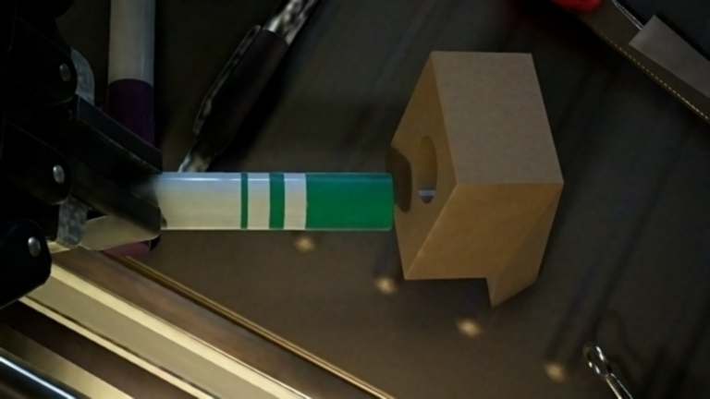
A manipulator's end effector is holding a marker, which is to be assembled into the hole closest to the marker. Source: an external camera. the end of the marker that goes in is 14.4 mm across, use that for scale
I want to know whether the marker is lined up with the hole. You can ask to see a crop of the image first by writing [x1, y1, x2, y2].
[170, 29, 540, 399]
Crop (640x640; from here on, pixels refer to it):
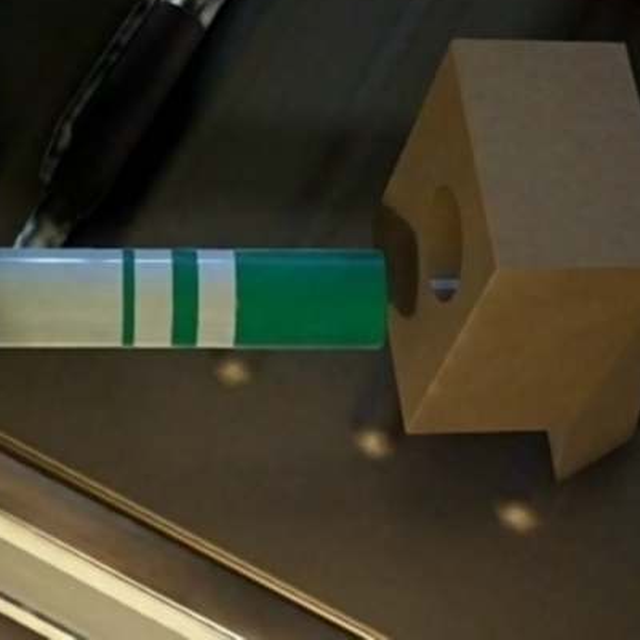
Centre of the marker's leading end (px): [381, 299]
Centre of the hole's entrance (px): [443, 243]
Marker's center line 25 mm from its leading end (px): [210, 298]
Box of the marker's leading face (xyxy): [374, 250, 388, 348]
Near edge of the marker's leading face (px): [388, 299]
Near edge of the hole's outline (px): [462, 243]
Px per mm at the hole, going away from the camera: 2.1
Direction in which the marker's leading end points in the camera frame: [0.99, 0.01, 0.11]
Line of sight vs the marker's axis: 82°
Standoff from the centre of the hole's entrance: 7.8 mm
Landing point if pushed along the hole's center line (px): [431, 298]
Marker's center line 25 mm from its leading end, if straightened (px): [213, 301]
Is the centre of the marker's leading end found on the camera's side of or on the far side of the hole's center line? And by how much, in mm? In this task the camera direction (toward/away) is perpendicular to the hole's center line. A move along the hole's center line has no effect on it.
6.1 mm to the far side
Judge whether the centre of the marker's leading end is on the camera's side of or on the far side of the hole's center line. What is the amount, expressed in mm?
6.1 mm to the far side
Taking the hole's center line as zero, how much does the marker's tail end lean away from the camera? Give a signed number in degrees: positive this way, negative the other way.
8
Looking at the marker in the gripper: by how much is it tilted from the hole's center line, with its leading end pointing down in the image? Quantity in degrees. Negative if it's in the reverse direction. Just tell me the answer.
1
